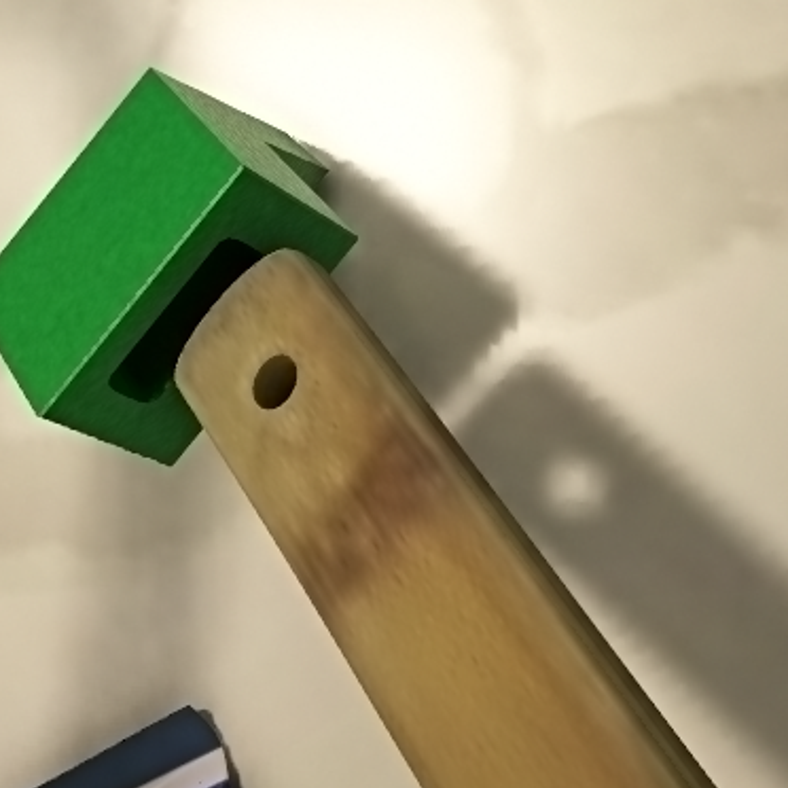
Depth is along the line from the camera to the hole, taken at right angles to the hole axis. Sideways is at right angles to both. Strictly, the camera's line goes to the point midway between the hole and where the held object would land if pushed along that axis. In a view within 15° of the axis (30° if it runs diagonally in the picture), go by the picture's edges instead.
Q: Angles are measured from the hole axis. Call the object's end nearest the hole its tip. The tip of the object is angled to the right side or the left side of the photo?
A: It is angled to the right side.

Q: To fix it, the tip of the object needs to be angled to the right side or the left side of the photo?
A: It needs to be angled to the left side.

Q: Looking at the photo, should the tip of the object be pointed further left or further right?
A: It should be pointed further left.

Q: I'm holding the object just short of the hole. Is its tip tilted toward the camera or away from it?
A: Away from the camera.

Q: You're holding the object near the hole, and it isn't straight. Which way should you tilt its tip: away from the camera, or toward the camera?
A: toward

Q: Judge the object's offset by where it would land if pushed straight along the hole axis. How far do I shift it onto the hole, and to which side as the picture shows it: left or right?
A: 6.2 mm to the left

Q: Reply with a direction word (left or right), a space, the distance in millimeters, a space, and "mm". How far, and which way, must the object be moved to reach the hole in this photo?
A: left 6.2 mm

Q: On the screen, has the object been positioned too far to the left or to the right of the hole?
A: It has been positioned too far to the right.
